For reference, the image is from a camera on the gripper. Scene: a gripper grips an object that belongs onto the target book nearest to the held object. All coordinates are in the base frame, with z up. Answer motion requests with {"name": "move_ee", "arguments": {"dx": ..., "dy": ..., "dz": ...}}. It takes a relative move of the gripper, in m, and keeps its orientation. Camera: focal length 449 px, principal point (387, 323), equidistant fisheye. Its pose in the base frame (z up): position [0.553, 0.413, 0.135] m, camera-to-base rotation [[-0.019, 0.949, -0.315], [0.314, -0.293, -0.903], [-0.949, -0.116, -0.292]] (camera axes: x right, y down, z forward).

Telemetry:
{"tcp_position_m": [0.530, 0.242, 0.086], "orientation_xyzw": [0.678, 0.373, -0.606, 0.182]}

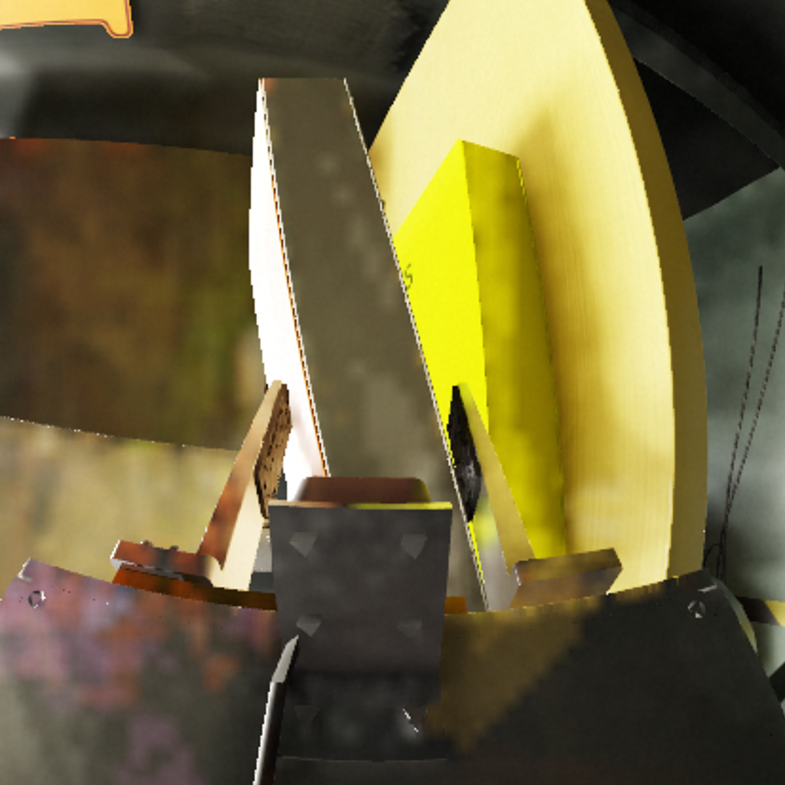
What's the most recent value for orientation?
[0.678, 0.373, -0.606, 0.182]
